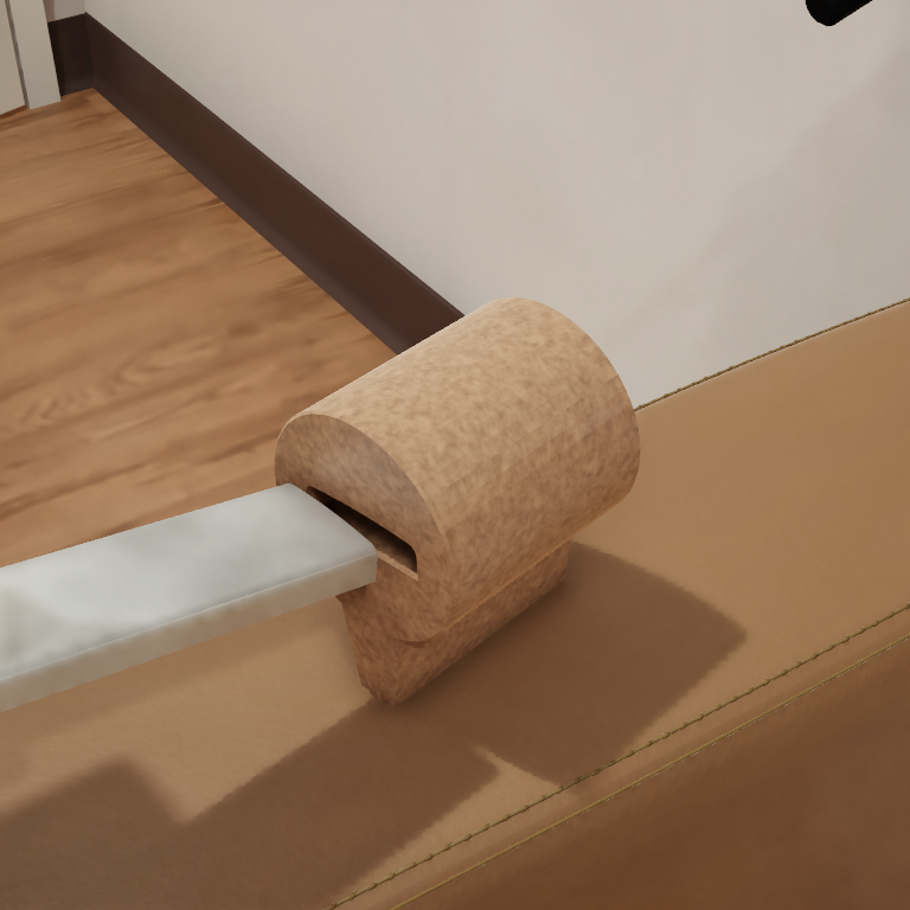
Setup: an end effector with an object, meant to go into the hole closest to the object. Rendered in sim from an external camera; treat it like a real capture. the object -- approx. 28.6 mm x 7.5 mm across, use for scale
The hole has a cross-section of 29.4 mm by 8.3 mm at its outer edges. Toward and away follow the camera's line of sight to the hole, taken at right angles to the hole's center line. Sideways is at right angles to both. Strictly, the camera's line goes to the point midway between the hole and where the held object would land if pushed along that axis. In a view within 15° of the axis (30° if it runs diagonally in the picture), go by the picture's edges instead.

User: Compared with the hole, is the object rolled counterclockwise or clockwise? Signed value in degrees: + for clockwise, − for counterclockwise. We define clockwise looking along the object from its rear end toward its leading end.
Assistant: -1

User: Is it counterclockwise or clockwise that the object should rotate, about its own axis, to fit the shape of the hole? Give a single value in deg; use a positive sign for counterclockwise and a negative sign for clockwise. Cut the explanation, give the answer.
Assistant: -1

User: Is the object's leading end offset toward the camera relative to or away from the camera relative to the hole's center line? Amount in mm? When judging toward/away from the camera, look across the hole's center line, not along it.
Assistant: 0 mm

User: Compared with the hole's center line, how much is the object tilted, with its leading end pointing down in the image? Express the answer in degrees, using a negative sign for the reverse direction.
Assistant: 13

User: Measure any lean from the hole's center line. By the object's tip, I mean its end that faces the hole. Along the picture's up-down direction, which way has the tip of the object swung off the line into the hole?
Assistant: Downward

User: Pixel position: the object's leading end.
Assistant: (331,527)

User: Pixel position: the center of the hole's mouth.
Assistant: (360,529)

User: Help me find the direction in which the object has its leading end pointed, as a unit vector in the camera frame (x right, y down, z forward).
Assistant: [0.77, -0.23, 0.60]

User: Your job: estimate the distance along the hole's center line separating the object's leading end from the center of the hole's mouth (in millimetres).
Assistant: 5 mm

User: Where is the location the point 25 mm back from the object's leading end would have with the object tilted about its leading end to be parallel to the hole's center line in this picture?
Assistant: (226,595)

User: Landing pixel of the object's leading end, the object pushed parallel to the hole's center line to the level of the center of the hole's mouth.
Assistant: (350,515)

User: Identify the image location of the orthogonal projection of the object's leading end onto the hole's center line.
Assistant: (341,542)
